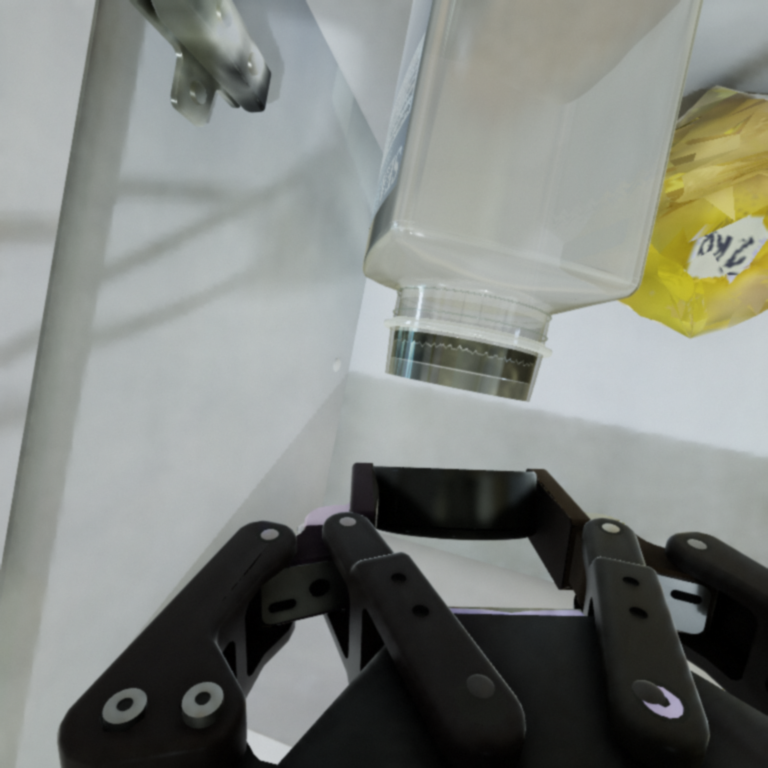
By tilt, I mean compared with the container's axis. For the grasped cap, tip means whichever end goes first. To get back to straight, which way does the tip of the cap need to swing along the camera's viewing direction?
Toward the camera
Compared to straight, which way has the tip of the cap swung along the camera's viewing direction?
Away from the camera
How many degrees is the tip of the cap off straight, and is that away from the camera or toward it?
11°, away from the camera
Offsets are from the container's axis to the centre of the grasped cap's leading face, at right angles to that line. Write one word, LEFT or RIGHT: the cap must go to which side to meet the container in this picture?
LEFT
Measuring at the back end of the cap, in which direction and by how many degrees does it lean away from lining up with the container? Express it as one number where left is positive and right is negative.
-11°
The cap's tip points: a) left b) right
a
